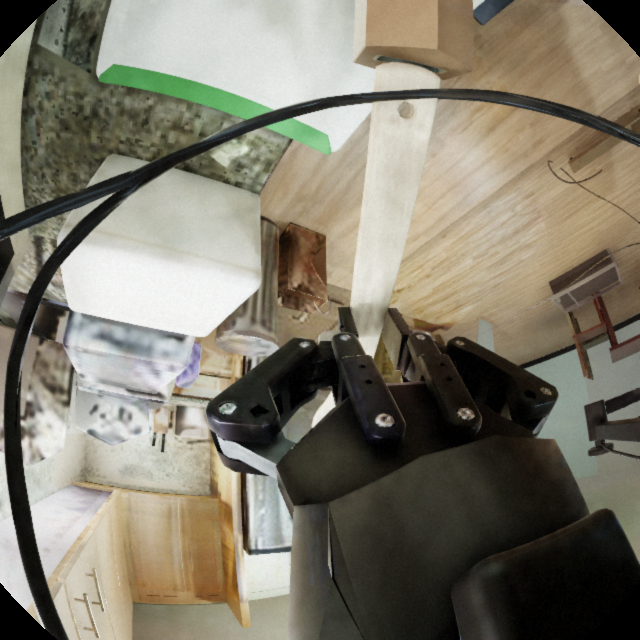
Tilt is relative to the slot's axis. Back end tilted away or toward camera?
away
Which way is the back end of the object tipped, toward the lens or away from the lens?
Away from the lens
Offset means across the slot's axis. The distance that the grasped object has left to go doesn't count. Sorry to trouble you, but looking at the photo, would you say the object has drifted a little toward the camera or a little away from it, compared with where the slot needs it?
toward
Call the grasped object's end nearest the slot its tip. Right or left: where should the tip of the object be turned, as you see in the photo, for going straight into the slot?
left
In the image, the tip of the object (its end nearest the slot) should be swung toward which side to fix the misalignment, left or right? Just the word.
left
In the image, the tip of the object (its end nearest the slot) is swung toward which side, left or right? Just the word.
right
